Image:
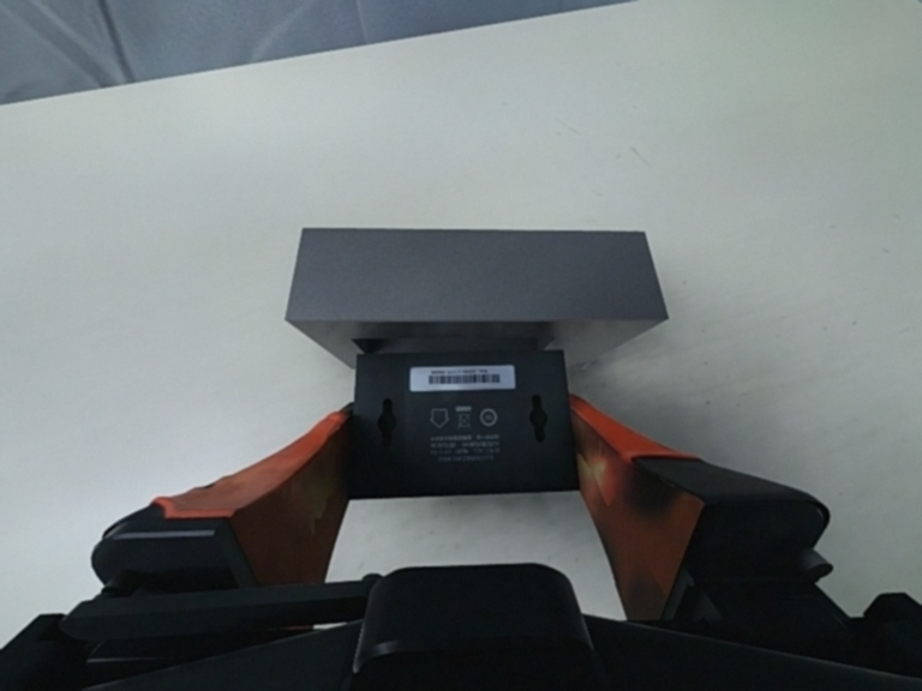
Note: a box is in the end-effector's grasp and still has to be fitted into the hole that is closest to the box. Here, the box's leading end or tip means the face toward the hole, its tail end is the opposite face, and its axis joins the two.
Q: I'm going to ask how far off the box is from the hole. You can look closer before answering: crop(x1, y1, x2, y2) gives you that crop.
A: crop(210, 270, 590, 650)
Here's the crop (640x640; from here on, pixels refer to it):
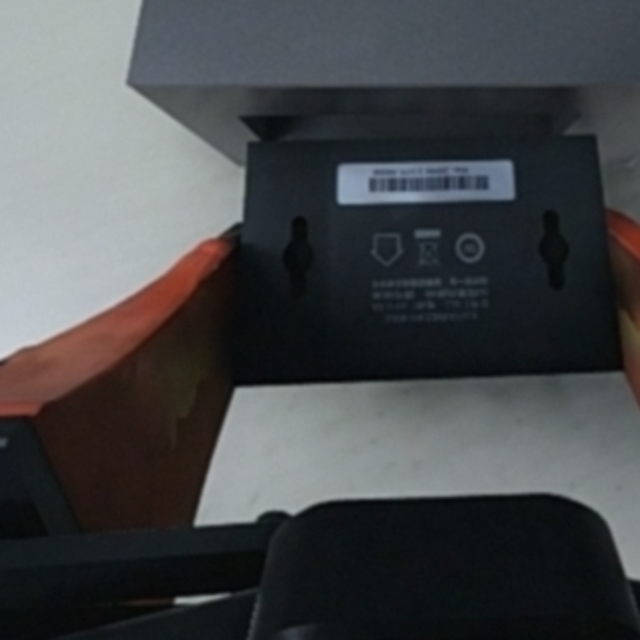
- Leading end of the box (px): (422, 147)
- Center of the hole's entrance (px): (411, 130)
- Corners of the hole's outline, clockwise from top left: (236, 115), (583, 113), (554, 141), (264, 144)
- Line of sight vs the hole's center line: 72 degrees
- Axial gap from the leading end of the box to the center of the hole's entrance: 5 mm
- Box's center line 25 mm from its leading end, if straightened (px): (424, 246)
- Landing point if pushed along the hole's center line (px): (422, 129)

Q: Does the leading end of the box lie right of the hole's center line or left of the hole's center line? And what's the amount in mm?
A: Right, 3 mm

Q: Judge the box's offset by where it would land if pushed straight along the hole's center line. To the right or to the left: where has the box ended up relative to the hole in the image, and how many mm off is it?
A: To the right, 3 mm

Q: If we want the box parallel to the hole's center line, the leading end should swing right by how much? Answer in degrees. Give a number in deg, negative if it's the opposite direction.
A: 0

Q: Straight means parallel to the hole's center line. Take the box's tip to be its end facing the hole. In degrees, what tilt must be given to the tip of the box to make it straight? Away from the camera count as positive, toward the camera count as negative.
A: +4°

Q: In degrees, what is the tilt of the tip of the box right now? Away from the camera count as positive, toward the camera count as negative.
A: -4°
